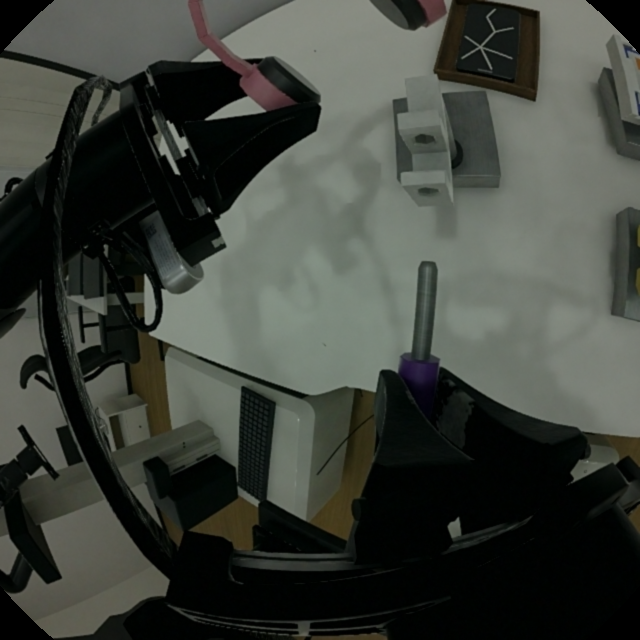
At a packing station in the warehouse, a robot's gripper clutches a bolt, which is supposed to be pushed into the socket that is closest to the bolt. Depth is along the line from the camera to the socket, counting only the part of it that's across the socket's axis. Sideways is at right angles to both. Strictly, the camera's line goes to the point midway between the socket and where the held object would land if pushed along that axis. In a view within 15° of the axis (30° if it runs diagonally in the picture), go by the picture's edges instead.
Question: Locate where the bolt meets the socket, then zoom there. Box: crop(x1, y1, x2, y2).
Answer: crop(280, 170, 510, 400)
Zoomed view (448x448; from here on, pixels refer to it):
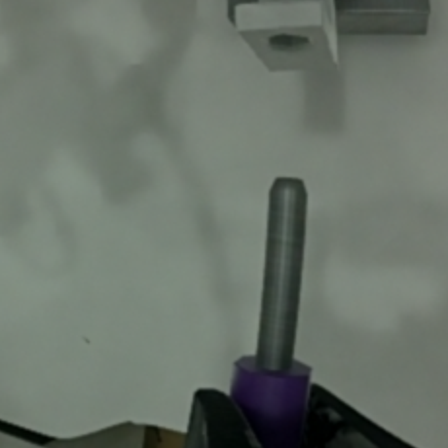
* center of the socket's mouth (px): [287, 43]
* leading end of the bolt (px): [289, 178]
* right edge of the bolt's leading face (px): [305, 179]
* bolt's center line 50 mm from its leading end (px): [266, 418]
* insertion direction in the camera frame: [0.03, -0.99, -0.13]
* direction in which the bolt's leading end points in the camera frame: [0.04, -0.99, -0.16]

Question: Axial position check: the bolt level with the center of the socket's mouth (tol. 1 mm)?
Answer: no
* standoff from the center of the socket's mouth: 29.9 mm
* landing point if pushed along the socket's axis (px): [287, 34]
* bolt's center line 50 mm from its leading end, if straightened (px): [271, 421]

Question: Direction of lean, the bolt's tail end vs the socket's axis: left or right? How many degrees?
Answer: left, 1.4 degrees

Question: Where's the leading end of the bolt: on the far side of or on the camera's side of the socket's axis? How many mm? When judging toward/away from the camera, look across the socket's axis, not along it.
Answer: camera's side, 5.5 mm

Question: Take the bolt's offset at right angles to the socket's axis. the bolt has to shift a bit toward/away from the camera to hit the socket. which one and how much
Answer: away, 5.5 mm

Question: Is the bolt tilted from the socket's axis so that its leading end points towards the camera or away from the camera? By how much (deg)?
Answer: towards, 1.5 degrees
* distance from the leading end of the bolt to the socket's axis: 5.5 mm
